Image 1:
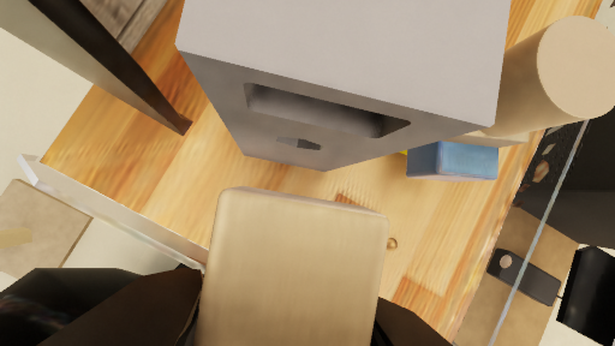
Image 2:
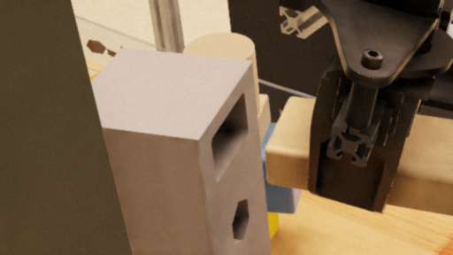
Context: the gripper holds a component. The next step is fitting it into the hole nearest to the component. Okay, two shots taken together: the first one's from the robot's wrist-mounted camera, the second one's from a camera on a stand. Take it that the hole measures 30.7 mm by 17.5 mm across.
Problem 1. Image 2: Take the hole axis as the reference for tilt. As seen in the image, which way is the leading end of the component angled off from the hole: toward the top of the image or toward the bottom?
top

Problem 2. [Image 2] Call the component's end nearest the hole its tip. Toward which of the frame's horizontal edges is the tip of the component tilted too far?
Toward the top edge

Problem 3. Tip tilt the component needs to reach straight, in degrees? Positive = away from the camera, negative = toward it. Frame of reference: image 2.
+3°

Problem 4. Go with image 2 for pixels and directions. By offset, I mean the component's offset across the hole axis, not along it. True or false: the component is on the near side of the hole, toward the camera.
True

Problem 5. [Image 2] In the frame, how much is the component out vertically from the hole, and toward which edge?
1.3 mm, toward the top edge

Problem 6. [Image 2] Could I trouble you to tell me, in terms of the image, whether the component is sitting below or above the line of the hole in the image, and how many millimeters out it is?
Above, 1.3 mm
